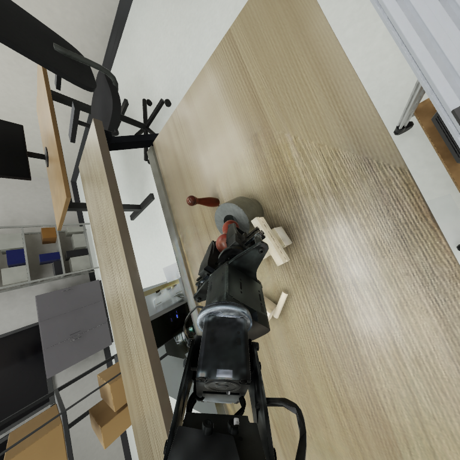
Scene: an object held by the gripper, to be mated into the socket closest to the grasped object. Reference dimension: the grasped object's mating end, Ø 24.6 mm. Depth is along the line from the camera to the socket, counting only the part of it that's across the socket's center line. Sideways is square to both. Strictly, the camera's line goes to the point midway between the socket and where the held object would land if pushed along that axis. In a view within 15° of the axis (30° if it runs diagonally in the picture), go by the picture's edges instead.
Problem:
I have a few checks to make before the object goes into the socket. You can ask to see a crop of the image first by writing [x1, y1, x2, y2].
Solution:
[170, 190, 270, 290]
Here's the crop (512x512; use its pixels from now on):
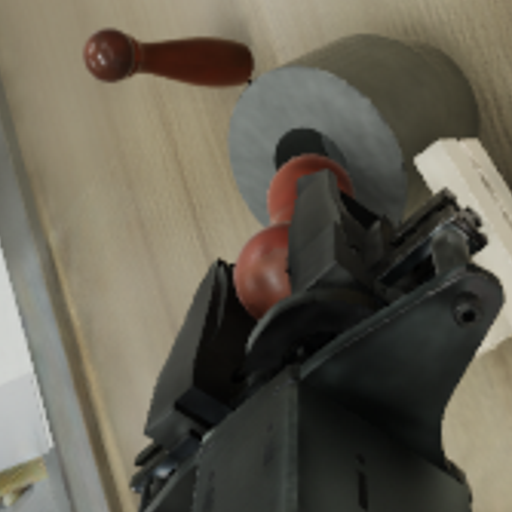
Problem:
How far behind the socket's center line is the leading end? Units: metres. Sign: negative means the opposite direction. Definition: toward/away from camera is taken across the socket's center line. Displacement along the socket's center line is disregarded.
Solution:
-0.003
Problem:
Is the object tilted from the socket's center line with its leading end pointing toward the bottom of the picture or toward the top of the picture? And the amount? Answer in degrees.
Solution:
Up, 17°
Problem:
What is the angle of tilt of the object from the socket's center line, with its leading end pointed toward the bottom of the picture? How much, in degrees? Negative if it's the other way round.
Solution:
-17
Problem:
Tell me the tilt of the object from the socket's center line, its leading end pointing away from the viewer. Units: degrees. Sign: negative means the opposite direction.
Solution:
21
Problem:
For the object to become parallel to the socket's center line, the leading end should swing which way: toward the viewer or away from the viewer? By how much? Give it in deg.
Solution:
Toward, 21°
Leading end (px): (313, 188)
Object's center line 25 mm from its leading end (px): (303, 231)
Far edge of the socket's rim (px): (284, 189)
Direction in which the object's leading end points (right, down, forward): [0.12, -0.46, 0.88]
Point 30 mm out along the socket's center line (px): (251, 210)
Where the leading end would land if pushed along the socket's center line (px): (326, 180)
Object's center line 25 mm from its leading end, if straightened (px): (262, 224)
